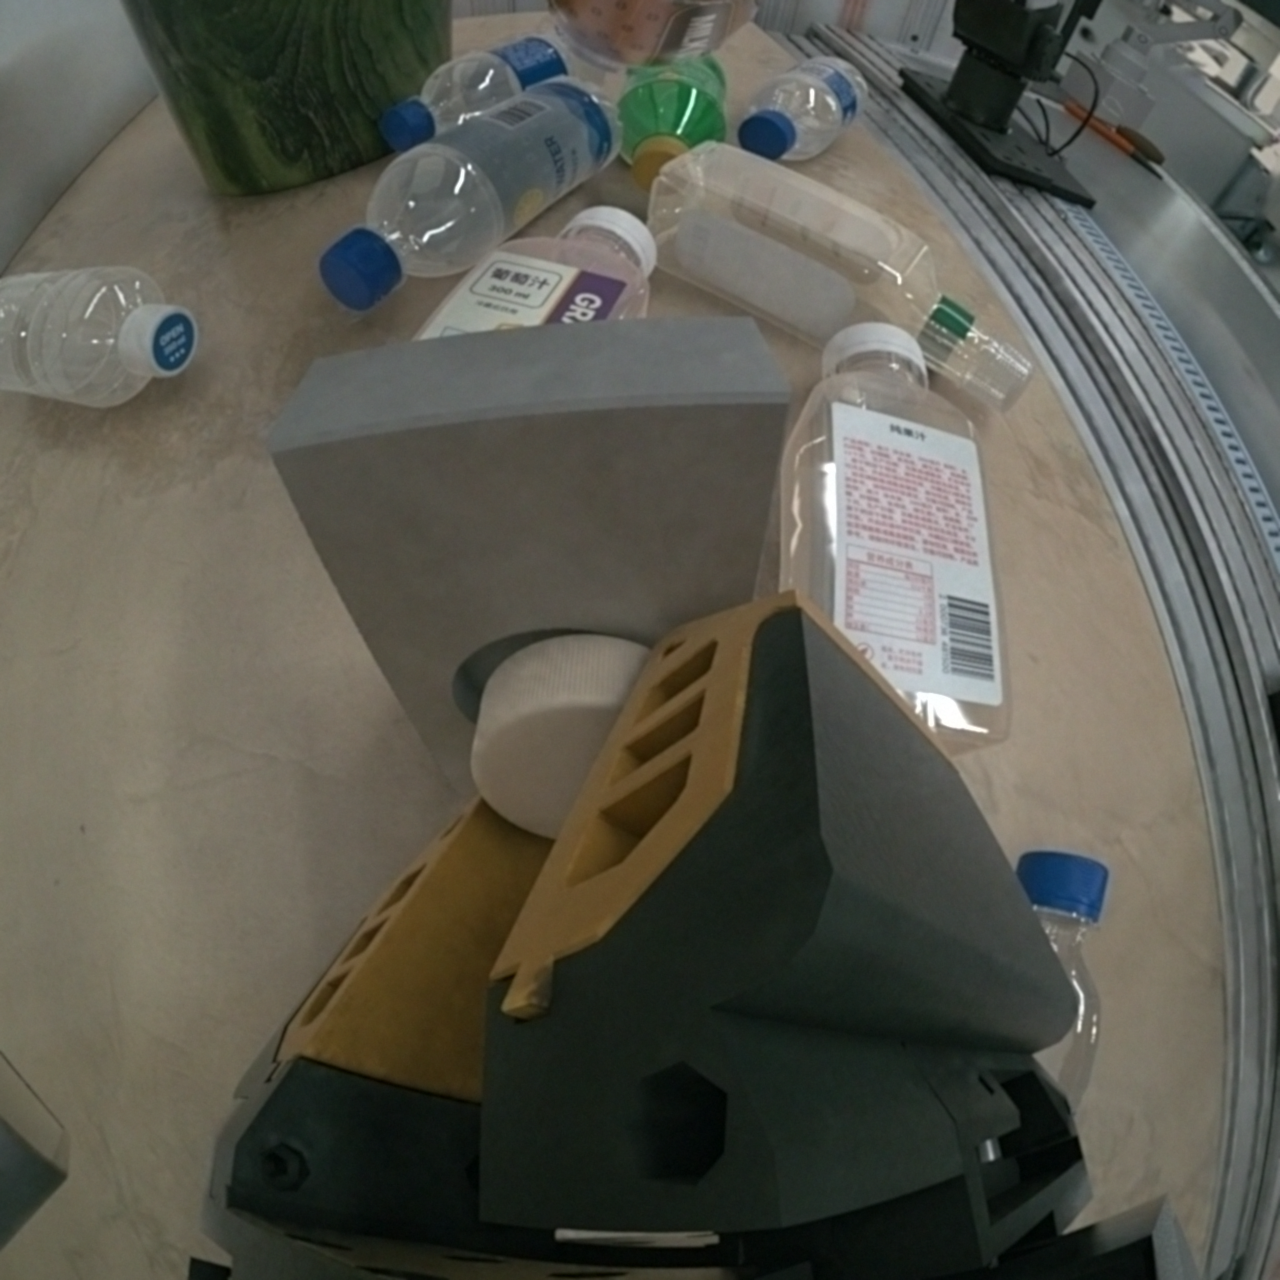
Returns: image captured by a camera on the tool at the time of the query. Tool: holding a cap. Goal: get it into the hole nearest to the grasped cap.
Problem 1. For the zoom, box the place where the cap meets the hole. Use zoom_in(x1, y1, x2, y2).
zoom_in(360, 450, 900, 990)
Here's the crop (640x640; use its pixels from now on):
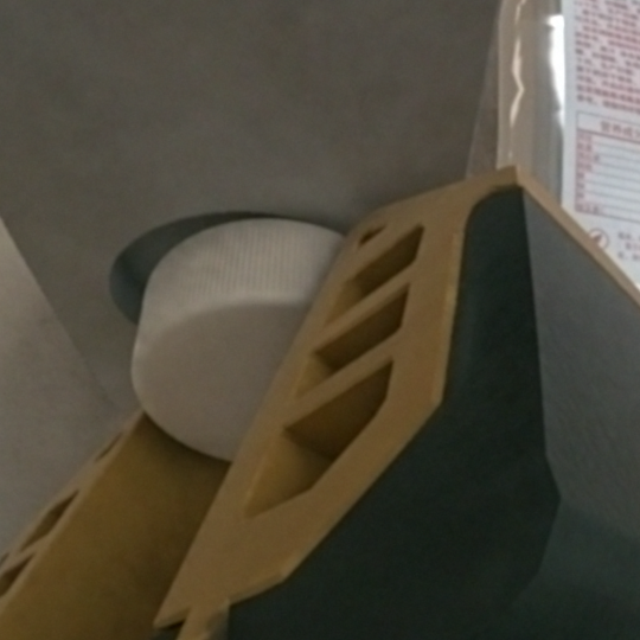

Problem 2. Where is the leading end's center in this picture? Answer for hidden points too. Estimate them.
[272, 318]

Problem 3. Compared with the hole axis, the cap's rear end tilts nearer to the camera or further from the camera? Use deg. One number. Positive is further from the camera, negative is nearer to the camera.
-13

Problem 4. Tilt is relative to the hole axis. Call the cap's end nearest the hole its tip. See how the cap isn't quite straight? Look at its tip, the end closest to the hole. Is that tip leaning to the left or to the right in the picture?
Right

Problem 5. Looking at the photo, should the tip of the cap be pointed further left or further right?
It should be pointed further left.

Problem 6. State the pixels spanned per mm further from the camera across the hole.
3.8

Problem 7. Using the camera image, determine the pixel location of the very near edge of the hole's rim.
[232, 211]

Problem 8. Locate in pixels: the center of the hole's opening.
[237, 291]

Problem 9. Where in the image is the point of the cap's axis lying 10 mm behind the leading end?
[269, 374]

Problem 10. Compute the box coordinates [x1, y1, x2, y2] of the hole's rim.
[108, 211, 365, 350]

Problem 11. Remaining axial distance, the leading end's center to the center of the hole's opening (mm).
4.4 mm

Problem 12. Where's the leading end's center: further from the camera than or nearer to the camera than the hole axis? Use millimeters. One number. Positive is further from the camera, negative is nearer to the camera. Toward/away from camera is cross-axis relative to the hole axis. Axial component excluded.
+0.5

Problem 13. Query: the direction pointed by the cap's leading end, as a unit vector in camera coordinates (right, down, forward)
[-0.01, -0.63, 0.77]

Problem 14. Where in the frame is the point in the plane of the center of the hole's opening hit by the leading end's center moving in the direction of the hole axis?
[271, 291]
